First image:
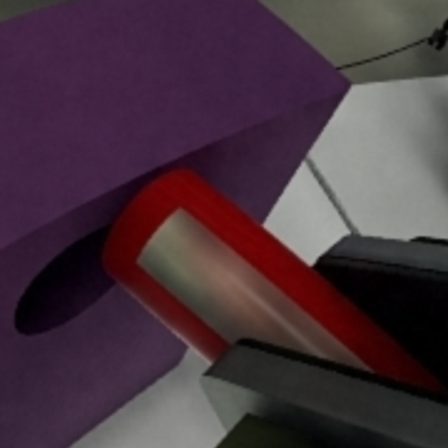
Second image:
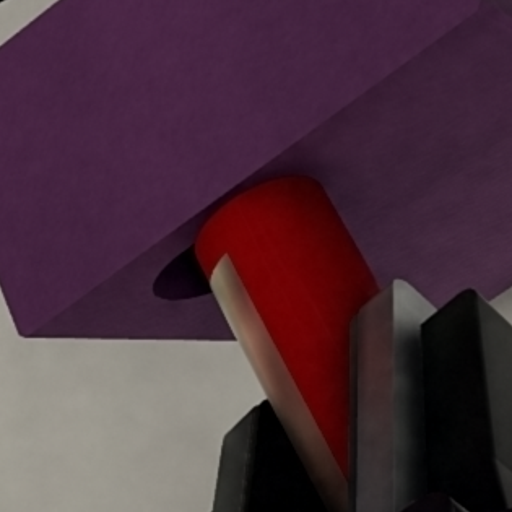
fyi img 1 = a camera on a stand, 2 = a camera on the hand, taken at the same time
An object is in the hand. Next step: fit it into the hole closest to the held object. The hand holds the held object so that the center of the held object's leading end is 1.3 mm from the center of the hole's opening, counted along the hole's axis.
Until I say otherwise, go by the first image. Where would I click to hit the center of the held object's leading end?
[149, 221]
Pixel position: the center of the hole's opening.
[80, 280]
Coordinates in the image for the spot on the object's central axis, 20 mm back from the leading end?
[272, 325]
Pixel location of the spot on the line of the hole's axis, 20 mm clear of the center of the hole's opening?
[178, 399]
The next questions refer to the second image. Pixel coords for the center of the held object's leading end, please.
[259, 219]
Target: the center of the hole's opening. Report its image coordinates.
[234, 254]
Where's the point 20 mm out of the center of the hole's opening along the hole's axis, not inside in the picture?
[305, 405]
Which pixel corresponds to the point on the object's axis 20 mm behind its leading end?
[338, 367]
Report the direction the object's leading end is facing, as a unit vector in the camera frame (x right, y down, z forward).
[-0.48, -0.70, 0.53]
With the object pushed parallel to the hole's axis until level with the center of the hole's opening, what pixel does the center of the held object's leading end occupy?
[254, 210]
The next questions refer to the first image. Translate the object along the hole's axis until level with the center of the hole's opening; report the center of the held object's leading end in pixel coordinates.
[143, 214]
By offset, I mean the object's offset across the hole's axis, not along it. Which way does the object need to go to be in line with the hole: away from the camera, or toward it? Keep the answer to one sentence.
It needs to go away from the camera.
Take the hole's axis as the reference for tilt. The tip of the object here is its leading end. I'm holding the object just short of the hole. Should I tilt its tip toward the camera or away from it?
Toward the camera.
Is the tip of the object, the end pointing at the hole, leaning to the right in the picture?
No
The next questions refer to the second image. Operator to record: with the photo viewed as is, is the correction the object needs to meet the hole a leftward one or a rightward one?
Leftward
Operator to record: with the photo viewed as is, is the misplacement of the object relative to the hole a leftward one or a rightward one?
Rightward
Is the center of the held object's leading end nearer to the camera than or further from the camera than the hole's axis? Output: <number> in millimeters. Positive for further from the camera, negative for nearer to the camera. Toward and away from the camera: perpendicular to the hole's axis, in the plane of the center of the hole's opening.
-10.9
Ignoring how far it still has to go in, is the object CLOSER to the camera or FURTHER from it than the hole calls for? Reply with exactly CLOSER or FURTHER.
CLOSER
